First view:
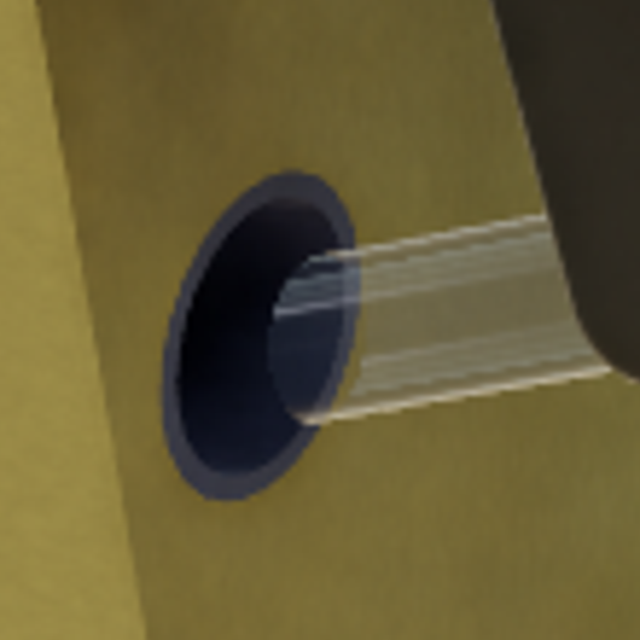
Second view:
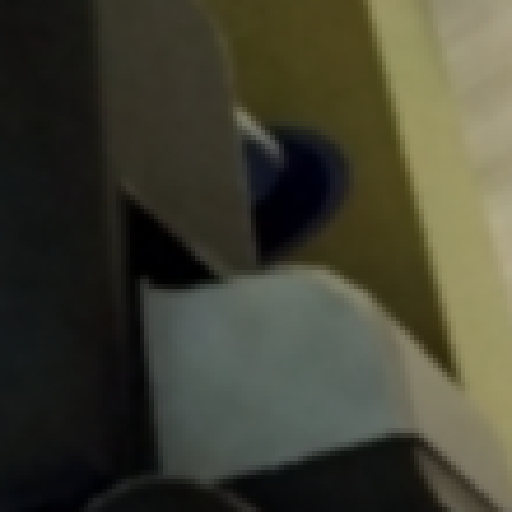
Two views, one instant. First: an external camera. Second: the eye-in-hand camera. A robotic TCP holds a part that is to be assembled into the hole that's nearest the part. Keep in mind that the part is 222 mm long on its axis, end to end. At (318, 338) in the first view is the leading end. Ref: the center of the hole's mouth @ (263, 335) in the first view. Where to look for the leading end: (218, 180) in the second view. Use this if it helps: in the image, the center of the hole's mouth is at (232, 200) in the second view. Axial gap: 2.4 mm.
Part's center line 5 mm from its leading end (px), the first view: (431, 318)
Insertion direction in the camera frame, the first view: [-0.85, -0.13, 0.51]
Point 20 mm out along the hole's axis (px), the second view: (123, 9)
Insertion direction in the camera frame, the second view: [0.39, 0.71, 0.59]
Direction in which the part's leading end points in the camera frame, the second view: [0.48, 0.51, 0.72]
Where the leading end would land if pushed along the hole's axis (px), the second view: (230, 202)
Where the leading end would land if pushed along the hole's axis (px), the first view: (264, 332)
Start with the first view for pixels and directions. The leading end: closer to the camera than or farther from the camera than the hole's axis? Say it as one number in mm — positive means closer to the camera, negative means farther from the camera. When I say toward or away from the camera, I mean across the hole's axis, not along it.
-0.1
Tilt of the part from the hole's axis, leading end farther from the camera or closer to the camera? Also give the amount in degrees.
Farther, 0.2 deg
